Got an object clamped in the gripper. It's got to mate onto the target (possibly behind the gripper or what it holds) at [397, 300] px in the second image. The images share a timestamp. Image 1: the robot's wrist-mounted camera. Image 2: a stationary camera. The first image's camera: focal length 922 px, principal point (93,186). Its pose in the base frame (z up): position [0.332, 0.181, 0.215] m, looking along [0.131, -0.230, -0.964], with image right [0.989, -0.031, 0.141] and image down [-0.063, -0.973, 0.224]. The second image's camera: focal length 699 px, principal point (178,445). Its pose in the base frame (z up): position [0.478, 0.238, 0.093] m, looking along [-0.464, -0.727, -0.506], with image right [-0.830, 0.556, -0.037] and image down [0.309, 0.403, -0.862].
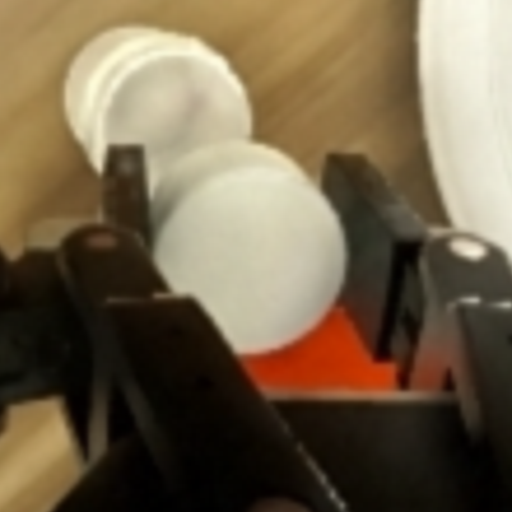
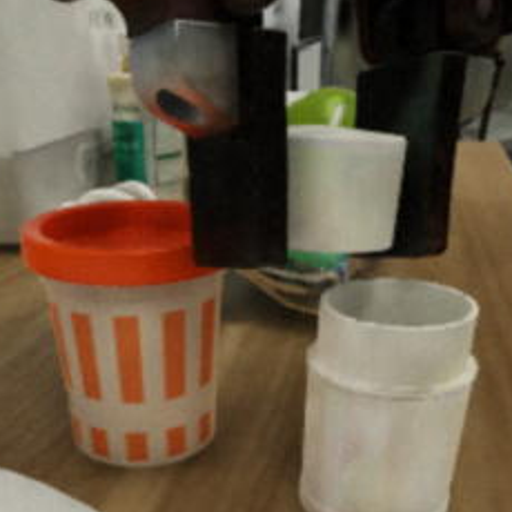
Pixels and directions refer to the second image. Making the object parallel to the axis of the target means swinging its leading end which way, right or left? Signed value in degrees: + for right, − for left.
+3
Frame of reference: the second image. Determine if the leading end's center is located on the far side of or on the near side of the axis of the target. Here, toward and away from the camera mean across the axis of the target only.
Far side
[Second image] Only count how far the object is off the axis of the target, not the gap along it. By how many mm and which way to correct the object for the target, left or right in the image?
18.2 mm right
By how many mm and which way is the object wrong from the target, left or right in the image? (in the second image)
18.2 mm left
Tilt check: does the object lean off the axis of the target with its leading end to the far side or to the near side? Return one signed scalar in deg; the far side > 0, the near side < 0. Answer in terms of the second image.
-7
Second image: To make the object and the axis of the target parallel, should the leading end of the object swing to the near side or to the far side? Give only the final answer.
Far side
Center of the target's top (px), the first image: (175,127)
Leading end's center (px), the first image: (231,227)
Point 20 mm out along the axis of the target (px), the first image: (202,147)
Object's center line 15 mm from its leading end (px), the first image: (245,255)
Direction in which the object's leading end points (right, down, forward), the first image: [-0.02, -0.28, 0.96]
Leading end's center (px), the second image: (307,240)
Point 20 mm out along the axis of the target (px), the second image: (410,193)
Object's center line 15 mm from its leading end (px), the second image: (316,159)
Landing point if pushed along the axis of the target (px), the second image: (304,287)
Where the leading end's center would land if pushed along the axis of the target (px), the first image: (216,214)
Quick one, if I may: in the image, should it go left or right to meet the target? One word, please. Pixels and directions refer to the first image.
left
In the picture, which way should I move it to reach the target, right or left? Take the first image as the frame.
left
